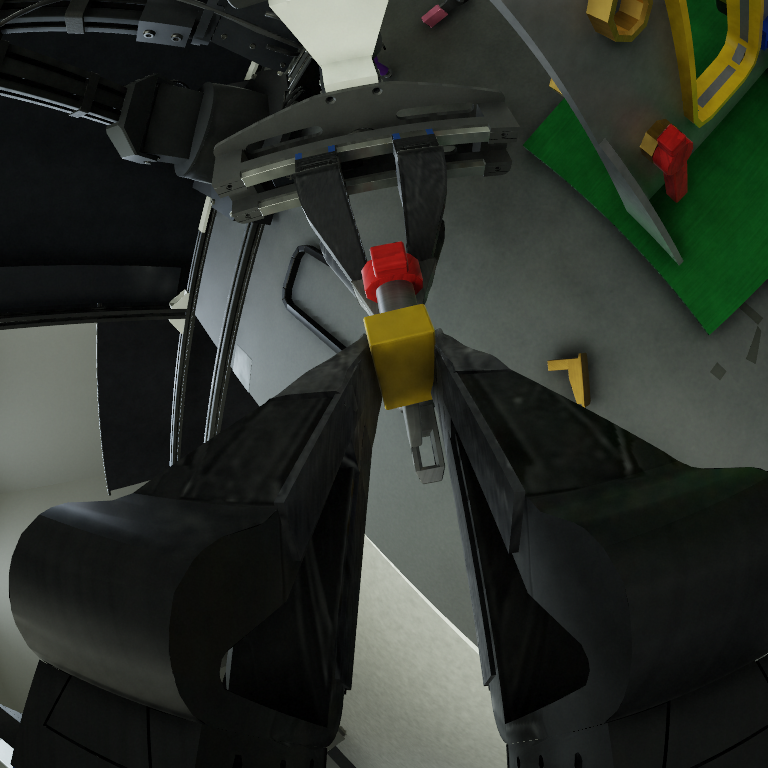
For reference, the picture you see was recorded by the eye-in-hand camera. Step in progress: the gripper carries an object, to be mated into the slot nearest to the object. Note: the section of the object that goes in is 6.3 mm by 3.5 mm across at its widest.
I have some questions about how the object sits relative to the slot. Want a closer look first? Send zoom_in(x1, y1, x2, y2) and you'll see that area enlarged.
zoom_in(370, 370, 480, 480)
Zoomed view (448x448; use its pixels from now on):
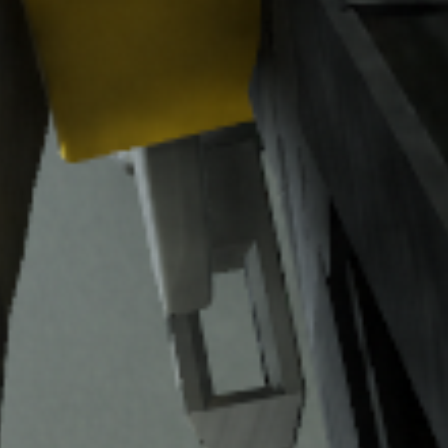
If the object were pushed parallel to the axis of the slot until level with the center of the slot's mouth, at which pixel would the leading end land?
[185, 295]
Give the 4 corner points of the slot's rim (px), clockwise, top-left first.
[186, 262], [248, 250], [274, 387], [211, 399]
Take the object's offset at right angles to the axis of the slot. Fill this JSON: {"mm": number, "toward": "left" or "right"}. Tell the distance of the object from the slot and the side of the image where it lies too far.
{"mm": 3.2, "toward": "left"}
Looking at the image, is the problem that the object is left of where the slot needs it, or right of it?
It's left of it.
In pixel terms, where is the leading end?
[184, 289]
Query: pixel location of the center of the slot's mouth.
[230, 324]
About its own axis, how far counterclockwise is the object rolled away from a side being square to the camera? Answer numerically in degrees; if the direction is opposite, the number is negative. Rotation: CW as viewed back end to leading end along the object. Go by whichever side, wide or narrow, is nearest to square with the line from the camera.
6.3
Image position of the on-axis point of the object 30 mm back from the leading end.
[148, 39]
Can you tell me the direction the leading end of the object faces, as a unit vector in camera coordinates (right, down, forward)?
[0.13, 0.57, 0.81]
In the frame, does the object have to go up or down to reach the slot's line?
It has to go down in the frame.
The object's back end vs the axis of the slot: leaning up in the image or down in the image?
up
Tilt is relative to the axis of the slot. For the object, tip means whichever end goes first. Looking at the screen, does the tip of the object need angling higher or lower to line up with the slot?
Higher
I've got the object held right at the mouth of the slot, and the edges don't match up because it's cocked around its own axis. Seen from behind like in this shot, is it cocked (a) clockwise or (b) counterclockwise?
b
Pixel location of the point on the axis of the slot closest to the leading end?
[230, 320]
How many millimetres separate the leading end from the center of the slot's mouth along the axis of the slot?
Can't tell exactly when looking along the axis: probably 0 to 11 mm. A look from the side would help.
